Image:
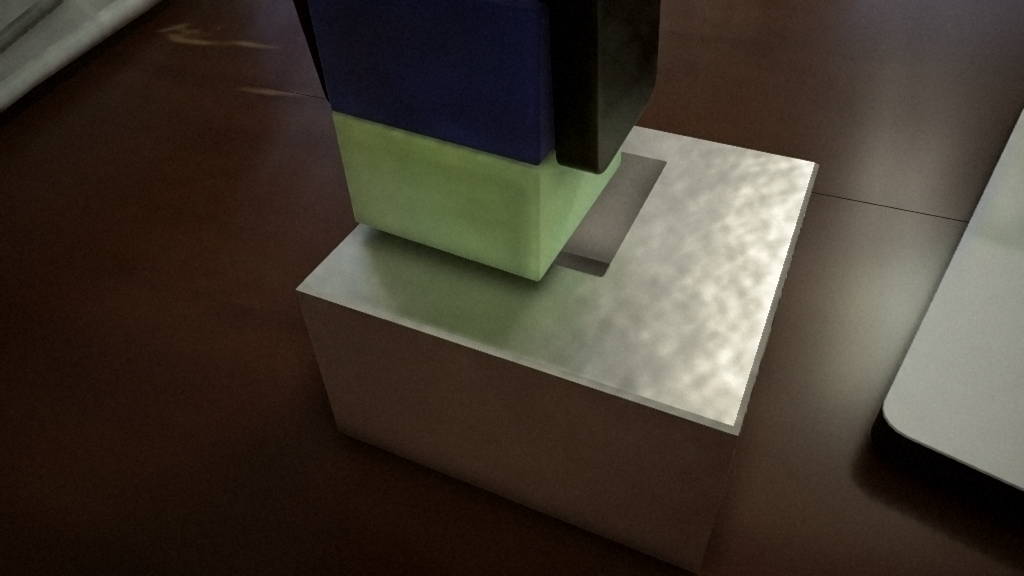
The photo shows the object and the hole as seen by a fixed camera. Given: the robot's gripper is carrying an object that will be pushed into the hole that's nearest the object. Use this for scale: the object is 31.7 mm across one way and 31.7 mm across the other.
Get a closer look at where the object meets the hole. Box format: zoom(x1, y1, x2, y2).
zoom(180, 0, 750, 570)
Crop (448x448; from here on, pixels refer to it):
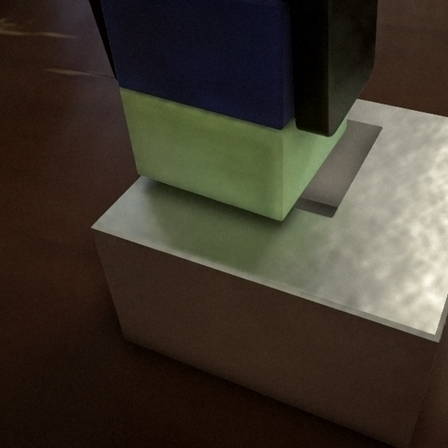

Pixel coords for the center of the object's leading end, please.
[245, 151]

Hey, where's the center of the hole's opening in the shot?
[285, 150]

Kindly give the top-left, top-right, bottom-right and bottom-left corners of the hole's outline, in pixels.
[249, 98], [383, 127], [332, 218], [179, 175]

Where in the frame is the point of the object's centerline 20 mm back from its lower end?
[240, 63]

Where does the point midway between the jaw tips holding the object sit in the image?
[243, 84]

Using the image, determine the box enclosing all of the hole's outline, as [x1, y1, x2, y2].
[179, 98, 383, 218]

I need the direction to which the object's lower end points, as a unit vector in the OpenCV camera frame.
[0.03, 0.72, 0.69]

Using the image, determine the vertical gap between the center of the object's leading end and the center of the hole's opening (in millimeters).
2

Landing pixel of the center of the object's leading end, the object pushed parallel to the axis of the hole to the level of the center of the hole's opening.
[246, 158]

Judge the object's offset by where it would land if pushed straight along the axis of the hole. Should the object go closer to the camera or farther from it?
Farther

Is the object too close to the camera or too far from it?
Too close

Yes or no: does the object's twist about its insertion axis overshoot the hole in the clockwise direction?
Yes

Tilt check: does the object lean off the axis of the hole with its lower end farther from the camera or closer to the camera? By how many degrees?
1° farther

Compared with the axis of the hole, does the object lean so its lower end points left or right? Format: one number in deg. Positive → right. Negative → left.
0

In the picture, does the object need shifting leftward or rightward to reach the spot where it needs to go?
It needs shifting rightward.
